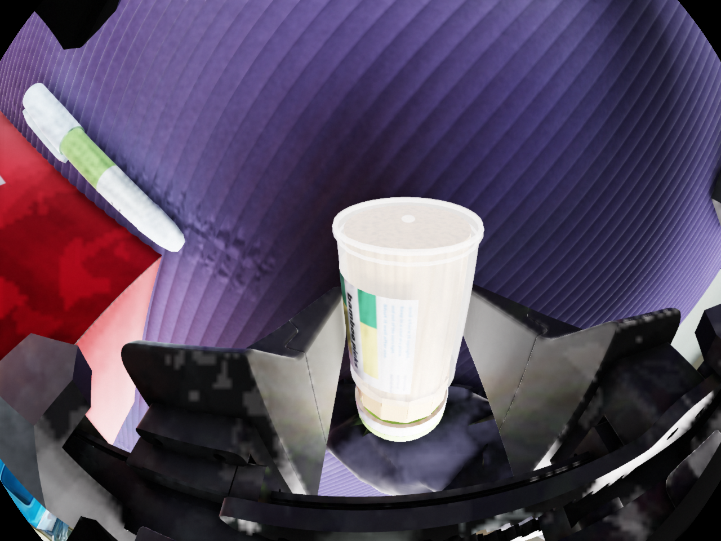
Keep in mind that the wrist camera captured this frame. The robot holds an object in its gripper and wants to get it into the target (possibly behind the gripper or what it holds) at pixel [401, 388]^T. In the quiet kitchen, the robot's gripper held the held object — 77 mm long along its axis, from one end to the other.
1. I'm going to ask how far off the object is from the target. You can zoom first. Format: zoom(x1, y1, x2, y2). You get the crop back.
zoom(220, 100, 610, 490)
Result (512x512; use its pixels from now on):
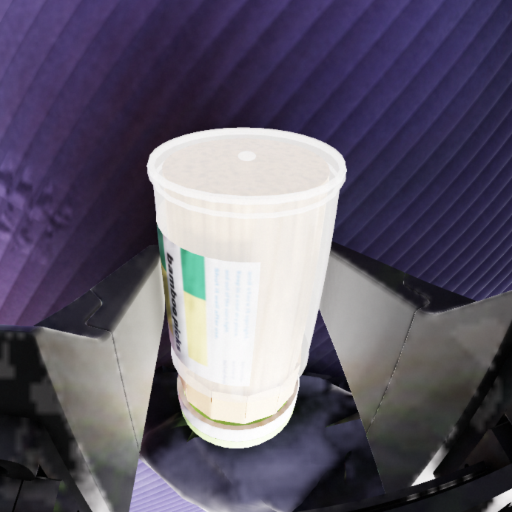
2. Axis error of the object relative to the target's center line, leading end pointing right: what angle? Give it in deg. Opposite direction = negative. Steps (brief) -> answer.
Leading end at [238, 374]
50 mm back along its center line: [244, 254]
If it were straight, that would be at [238, 254]
The difference has a component of 6.1 px right
At about 3.92 px/mm, that's 6.1 / 3.92 = 1.6 mm
Its tail end leans asin(1.6 / 50) = 2° that way, so its leading end points left
Final answer: -2
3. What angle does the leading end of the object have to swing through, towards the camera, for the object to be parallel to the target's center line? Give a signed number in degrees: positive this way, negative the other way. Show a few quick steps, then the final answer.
If it were straight, the object would be seen about 37° from end-on
It's seen about 37° from end-on
Its tail end leans 37 - 37 = 0°
Final answer: 0
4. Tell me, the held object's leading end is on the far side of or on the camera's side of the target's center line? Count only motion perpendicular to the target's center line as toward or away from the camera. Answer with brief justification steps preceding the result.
Leading end at [238, 374], target at [238, 378]
Gap along the axis ≈ 9.4 mm
Pushed straight in, it lands at [237, 390]
Its miss has a component of 11.6 px towards the camera
Scale that way ≈ 2.19 px/mm
Offset = 11.6 / 2.19 = 5.3 mm
Final answer: Camera's side
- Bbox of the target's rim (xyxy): [183, 339, 292, 424]
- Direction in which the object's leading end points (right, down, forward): [0.06, 0.87, 0.50]
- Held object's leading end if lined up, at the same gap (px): [238, 362]
